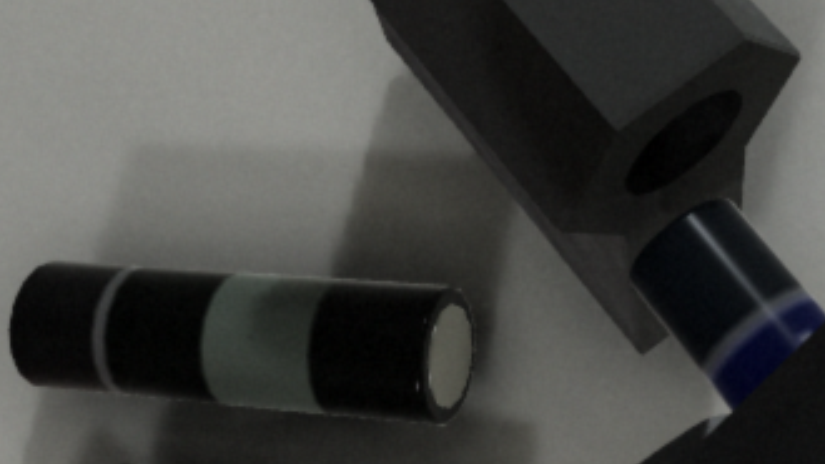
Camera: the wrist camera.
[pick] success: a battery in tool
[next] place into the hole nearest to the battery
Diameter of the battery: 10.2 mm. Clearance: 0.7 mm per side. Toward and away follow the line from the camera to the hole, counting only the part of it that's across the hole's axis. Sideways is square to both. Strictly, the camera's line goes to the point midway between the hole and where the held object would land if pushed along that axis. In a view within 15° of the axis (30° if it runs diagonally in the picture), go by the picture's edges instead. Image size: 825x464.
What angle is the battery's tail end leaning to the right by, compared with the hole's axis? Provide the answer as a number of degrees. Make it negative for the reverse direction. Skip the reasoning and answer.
-0.8
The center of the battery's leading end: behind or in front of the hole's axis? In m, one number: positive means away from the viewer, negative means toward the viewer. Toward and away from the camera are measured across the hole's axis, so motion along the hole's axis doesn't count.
0.005
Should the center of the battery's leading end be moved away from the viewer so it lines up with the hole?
No
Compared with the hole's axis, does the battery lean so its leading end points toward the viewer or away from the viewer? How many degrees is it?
Toward, 0.2°
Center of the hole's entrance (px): [684, 143]
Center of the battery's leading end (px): [670, 229]
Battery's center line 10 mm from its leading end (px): [750, 326]
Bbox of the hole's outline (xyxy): [625, 89, 741, 195]
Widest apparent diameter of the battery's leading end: 131 px
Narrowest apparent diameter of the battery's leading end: 39 px
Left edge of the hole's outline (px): [627, 192]
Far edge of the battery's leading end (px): [683, 243]
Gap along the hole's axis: 0.003 m
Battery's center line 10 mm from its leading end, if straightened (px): [751, 324]
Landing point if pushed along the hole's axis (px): [646, 201]
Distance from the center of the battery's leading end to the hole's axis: 0.007 m
